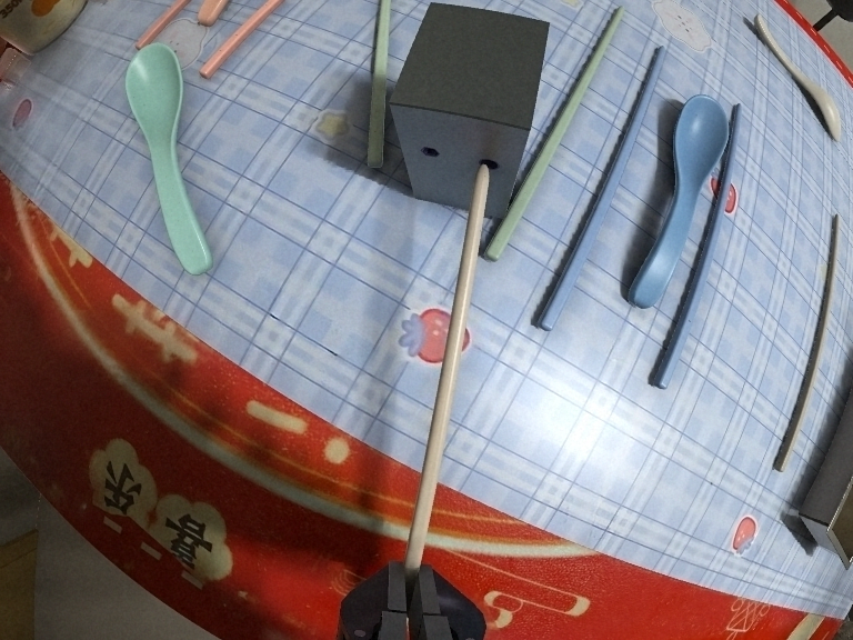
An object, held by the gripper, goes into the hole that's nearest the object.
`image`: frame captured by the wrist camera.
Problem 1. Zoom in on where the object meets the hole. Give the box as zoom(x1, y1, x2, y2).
zoom(420, 110, 540, 230)
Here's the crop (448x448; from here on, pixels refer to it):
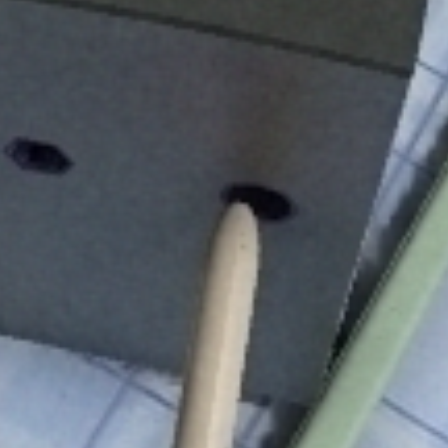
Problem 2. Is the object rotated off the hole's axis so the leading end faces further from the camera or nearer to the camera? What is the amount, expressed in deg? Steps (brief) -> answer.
If it were straight, the object would be seen about 62° from end-on
It's seen about 69° from end-on
Its rear end leans 69 - 62 = 7° further from the camera, so its leading end points nearer to the camera
So: 7° nearer
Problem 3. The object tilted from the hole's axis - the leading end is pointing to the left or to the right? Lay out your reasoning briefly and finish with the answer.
Leading end at x=240, y=202
10 mm back along its center line: x=225, y=298
If it were straight, that would be at x=217, y=292
The difference has a component of 8.7 px to the right
At about 10.67 px/mm, that's 8.7 / 10.67 = 0.8 mm
Its rear end leans asin(0.8 / 10) = 5° that way, so its leading end points to the left
So: Left
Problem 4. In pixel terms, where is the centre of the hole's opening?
x=258, y=202
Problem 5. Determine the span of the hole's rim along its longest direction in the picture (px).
67
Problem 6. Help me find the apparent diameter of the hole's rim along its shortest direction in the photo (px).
31
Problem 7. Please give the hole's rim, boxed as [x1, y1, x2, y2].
[226, 185, 291, 219]
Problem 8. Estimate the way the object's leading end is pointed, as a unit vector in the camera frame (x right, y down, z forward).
[0.17, -0.98, -0.04]
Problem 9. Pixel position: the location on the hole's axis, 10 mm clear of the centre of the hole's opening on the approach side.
x=236, y=292
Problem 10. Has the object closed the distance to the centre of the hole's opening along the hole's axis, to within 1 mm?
Yes
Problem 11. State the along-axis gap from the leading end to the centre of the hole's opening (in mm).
0.3
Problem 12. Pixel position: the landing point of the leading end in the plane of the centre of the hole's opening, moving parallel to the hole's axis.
x=240, y=200
